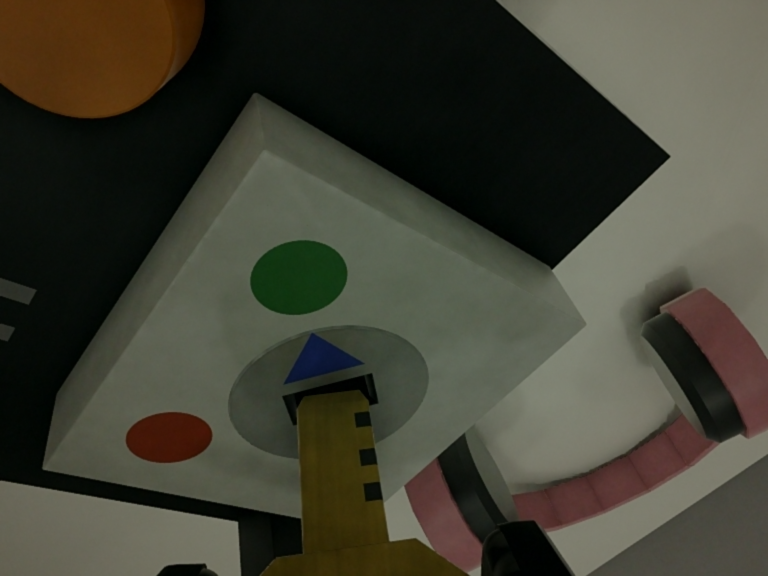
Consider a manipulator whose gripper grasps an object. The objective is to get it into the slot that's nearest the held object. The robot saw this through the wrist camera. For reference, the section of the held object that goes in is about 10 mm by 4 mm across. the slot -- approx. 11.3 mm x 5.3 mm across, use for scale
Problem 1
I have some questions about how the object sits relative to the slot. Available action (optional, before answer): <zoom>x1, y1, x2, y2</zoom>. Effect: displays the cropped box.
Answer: <zoom>170, 266, 480, 576</zoom>
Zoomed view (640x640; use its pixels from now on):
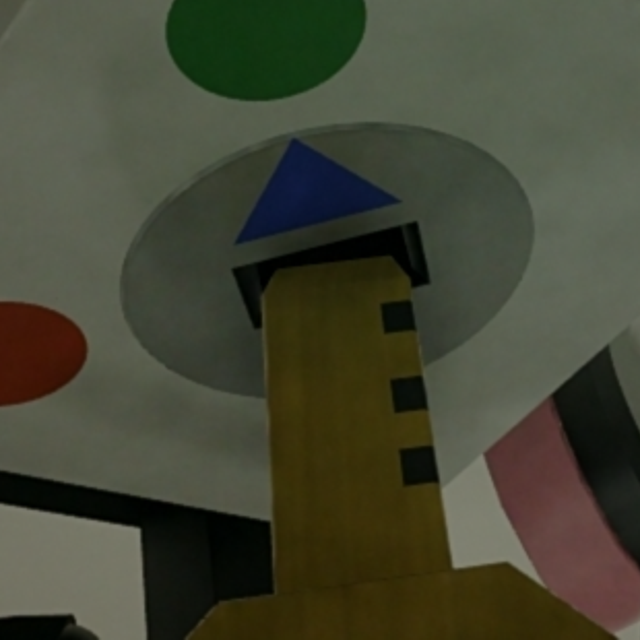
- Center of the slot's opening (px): (334, 276)
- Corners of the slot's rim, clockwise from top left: (242, 271), (409, 228), (421, 280), (261, 322)
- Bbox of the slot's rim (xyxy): [242, 228, 421, 322]
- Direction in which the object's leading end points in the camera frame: [-0.14, -0.65, 0.75]
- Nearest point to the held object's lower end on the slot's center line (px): (337, 291)
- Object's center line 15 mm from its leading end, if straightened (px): (373, 457)
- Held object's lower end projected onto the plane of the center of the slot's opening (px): (331, 253)

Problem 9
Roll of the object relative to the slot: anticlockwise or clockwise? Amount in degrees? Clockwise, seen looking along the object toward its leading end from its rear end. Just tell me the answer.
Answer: 6.2° clockwise

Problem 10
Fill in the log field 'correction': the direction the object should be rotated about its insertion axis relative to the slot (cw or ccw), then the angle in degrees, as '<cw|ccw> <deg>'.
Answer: ccw 6.2

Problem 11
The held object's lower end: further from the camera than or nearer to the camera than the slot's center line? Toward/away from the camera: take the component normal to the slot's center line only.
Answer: Nearer

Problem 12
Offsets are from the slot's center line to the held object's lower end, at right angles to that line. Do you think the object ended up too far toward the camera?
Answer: Yes

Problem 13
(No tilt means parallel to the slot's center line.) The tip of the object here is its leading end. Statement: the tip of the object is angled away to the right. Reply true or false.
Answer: true
